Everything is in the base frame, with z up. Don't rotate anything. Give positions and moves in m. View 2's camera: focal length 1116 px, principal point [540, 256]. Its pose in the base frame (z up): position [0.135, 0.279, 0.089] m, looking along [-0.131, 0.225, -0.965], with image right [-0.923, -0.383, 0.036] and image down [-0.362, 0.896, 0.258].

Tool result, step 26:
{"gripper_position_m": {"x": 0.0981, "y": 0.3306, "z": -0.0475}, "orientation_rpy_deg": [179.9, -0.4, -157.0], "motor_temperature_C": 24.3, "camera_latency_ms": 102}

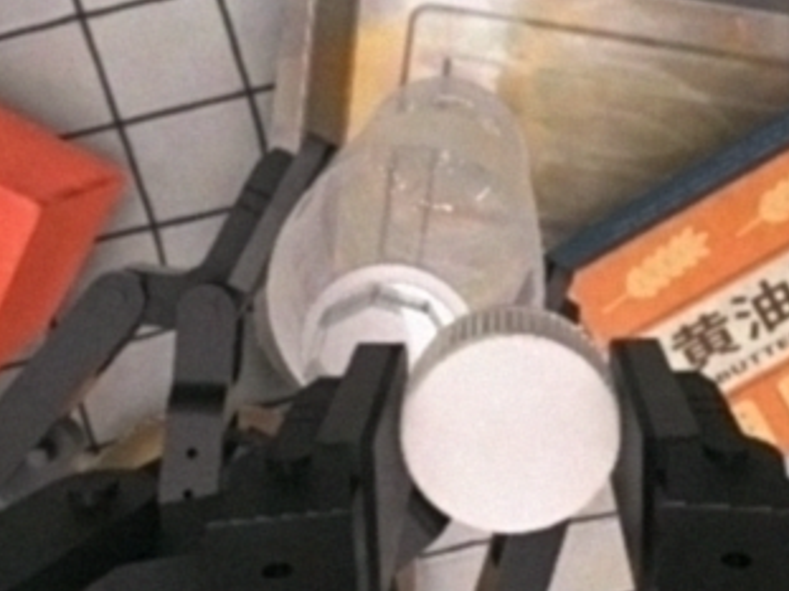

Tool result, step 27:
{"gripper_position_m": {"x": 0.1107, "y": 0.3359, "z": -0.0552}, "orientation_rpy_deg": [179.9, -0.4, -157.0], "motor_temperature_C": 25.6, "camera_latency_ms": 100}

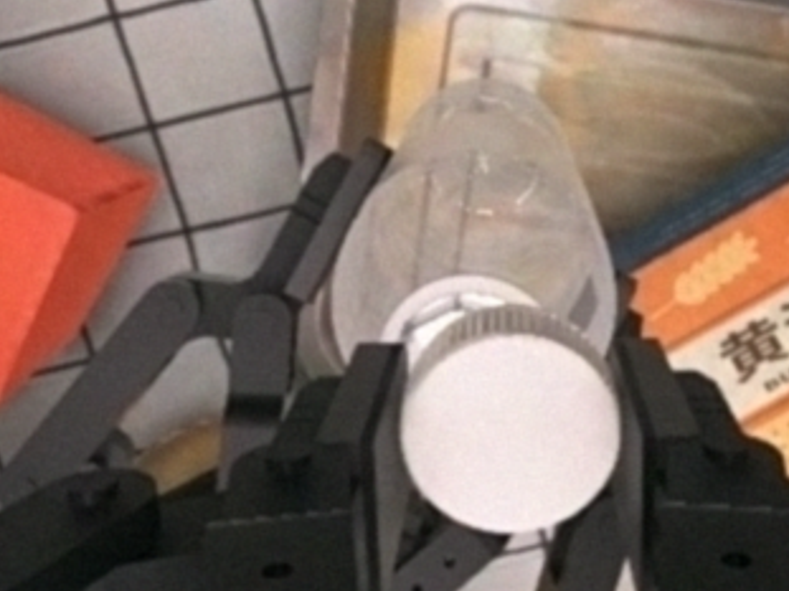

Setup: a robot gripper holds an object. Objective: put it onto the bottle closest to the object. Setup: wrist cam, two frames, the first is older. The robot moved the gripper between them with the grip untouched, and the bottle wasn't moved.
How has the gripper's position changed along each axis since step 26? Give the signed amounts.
{"x": 0.0126, "y": 0.0053, "z": -0.0077}

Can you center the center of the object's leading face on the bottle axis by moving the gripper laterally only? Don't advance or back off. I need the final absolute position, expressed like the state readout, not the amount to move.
{"x": 0.1162, "y": 0.3418, "z": -0.0552}
